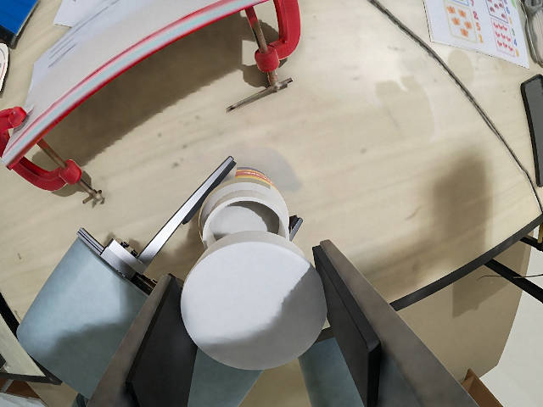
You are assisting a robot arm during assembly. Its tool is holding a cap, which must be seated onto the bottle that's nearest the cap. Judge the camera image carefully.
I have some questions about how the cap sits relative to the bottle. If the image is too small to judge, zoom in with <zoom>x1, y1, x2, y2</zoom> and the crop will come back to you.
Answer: <zoom>130, 80, 390, 340</zoom>
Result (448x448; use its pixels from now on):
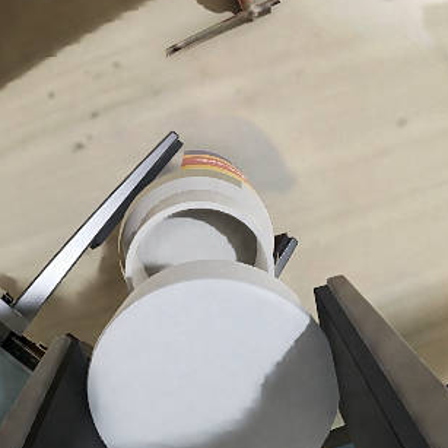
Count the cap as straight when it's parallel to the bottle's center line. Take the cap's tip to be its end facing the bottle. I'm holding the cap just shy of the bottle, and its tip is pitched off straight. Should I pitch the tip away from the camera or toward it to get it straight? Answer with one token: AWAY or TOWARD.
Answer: TOWARD
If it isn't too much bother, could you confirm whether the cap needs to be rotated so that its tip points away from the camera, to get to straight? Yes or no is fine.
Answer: No
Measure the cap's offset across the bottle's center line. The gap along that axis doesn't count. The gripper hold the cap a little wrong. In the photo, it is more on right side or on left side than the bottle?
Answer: Right side
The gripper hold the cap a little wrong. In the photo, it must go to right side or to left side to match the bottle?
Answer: Left side
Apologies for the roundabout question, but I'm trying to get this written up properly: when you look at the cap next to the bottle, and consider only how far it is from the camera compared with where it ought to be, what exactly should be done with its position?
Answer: Move it closer to the camera
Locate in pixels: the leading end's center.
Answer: (213, 365)
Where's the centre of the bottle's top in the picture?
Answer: (199, 275)
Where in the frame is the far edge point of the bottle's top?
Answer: (203, 341)
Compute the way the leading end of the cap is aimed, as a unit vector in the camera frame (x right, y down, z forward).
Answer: [-0.06, -0.07, 1.00]
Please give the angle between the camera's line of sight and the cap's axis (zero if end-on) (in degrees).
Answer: 23°
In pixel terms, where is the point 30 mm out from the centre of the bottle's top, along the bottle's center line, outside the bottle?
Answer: (201, 319)
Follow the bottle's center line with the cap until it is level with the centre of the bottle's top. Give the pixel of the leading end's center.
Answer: (208, 300)
